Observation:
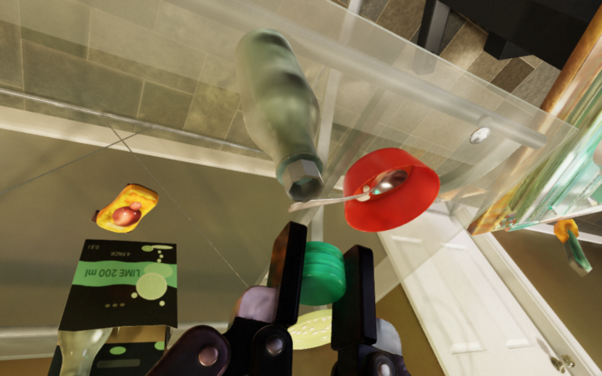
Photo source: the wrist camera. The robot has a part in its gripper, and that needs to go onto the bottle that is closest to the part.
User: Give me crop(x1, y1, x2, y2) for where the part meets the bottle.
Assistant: crop(230, 120, 410, 300)
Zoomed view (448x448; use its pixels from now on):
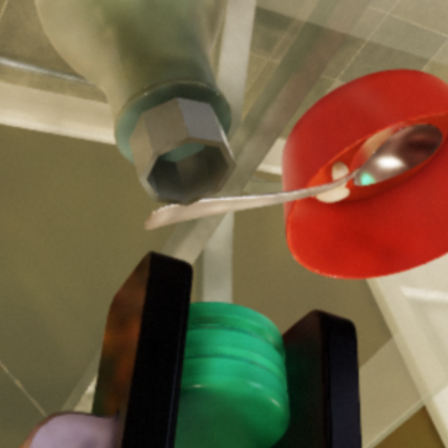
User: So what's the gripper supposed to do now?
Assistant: Tilt the part's rear end 12 deg right and 6 deg to the far side, pivoting on its leading end. Shift the part 5.4 mm right and 2.3 mm to the near side. Then push it straight on.
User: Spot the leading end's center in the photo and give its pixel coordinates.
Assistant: (209, 345)
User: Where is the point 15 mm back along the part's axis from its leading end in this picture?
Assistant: (210, 425)
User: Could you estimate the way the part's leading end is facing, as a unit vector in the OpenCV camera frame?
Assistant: [0.02, -0.68, 0.73]
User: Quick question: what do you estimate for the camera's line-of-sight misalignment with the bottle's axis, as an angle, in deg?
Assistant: 48 deg
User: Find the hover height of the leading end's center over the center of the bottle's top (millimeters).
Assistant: 37.7 mm
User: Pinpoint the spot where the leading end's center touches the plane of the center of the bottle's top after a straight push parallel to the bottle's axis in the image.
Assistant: (164, 188)
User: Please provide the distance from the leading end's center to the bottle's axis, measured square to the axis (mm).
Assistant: 5.9 mm
